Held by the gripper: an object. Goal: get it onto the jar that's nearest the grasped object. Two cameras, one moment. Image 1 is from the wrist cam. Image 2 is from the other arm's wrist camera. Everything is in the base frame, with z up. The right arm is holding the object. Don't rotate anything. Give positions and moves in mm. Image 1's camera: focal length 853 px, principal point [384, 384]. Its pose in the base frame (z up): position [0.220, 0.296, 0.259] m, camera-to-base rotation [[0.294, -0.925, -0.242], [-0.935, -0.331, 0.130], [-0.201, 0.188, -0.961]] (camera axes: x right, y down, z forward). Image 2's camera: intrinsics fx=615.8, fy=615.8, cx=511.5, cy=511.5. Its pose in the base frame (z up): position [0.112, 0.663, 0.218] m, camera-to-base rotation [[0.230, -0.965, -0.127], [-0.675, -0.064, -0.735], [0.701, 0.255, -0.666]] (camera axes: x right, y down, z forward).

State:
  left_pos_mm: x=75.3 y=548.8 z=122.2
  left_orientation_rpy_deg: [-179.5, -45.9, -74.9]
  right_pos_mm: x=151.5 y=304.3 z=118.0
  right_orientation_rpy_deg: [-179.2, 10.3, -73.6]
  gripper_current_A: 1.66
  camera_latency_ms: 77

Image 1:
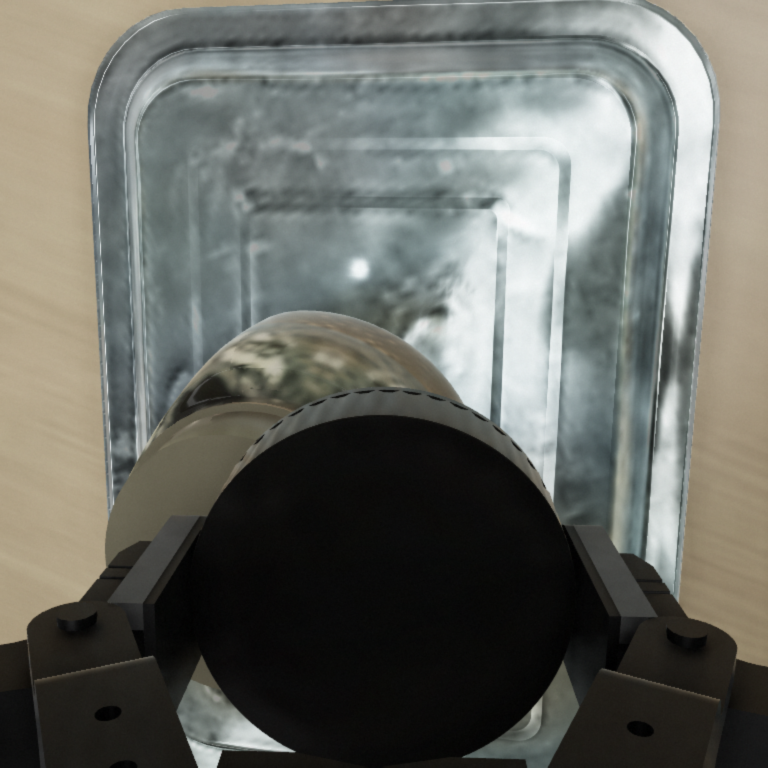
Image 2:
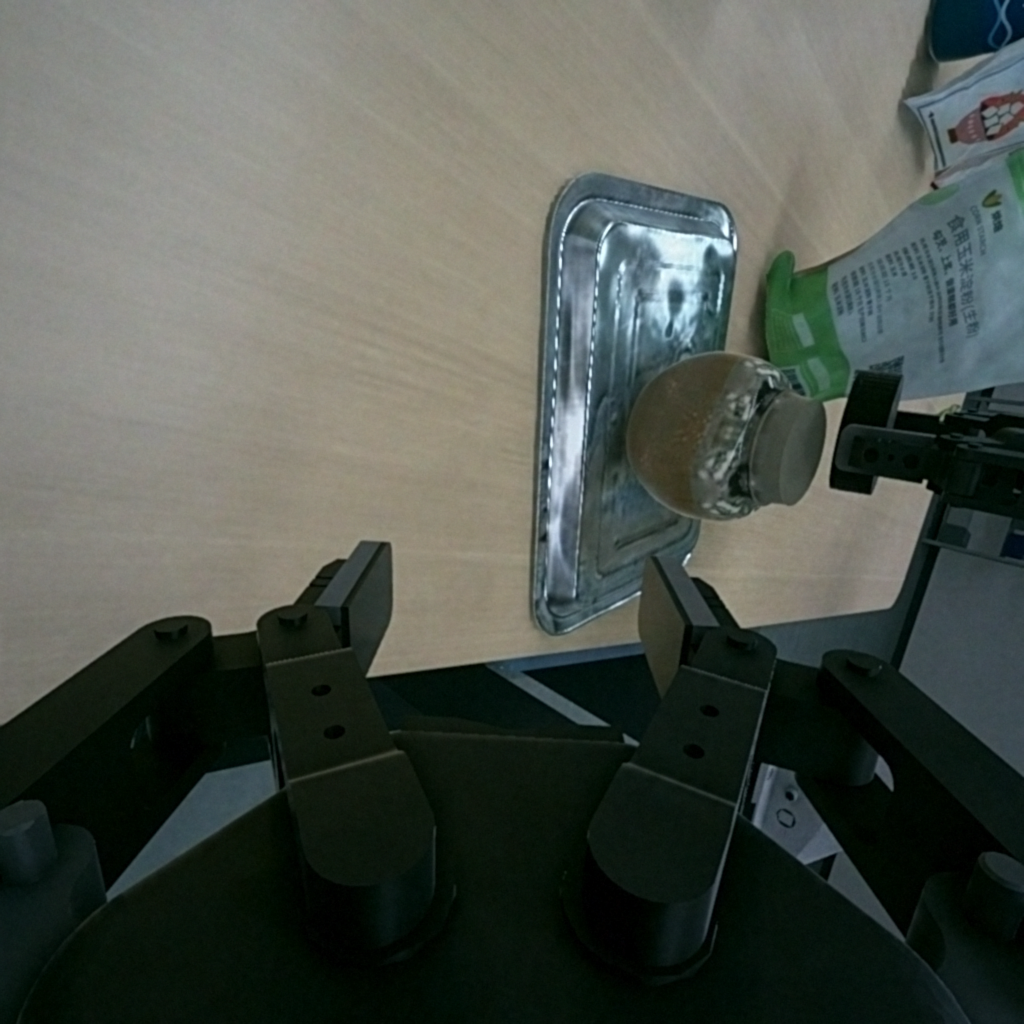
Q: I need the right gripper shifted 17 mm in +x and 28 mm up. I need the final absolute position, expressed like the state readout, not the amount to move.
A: x=168.5 y=304.3 z=146.0
